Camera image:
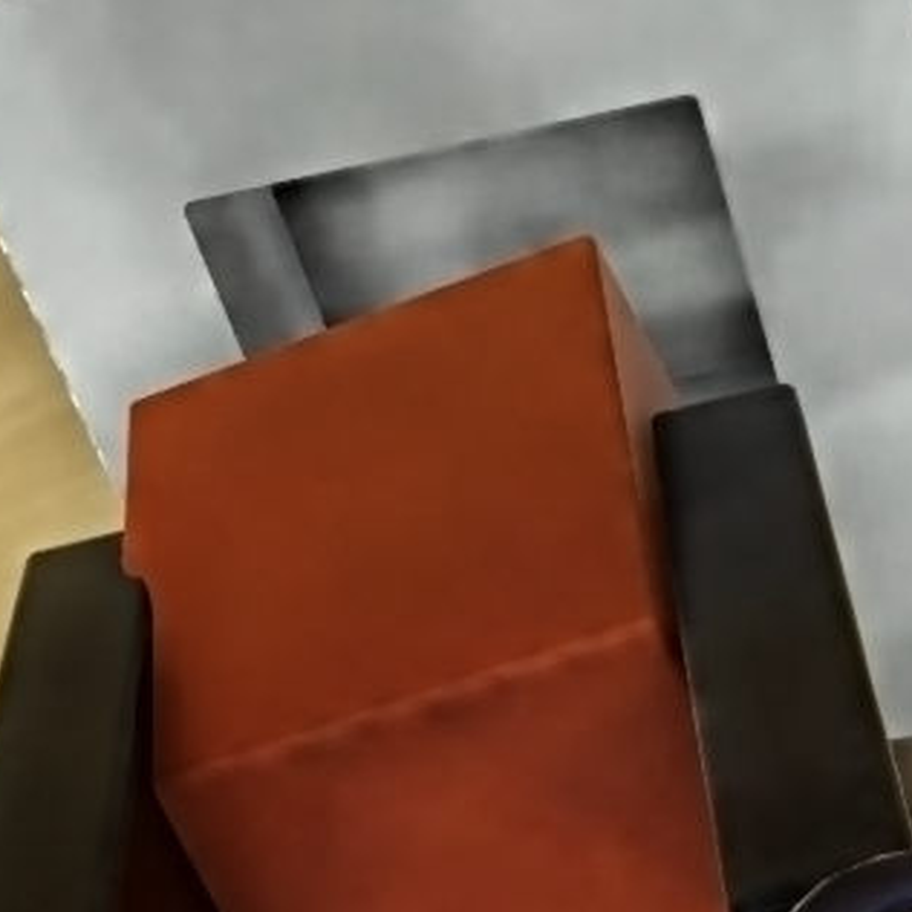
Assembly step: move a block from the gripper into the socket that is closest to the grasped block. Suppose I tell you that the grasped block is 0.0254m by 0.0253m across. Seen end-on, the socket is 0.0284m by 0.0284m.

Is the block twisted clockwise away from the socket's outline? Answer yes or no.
No

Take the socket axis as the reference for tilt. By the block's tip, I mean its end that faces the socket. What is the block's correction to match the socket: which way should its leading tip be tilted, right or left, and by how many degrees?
Right, 8.4 degrees

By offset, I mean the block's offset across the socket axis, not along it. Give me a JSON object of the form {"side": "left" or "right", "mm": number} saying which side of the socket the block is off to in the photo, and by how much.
{"side": "left", "mm": 2.1}

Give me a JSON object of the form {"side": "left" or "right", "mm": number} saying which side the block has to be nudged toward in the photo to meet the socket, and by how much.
{"side": "right", "mm": 2.1}

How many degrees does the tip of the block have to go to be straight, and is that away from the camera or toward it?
5.6°, away from the camera

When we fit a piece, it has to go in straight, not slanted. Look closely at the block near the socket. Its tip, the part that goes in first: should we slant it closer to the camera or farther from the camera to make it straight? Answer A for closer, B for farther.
B

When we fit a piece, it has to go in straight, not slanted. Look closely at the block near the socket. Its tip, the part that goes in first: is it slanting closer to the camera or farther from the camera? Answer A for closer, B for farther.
A

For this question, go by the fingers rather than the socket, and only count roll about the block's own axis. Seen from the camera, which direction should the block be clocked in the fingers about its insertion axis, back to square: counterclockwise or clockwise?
clockwise

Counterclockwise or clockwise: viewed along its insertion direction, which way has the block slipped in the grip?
It has slipped counterclockwise in the grip.
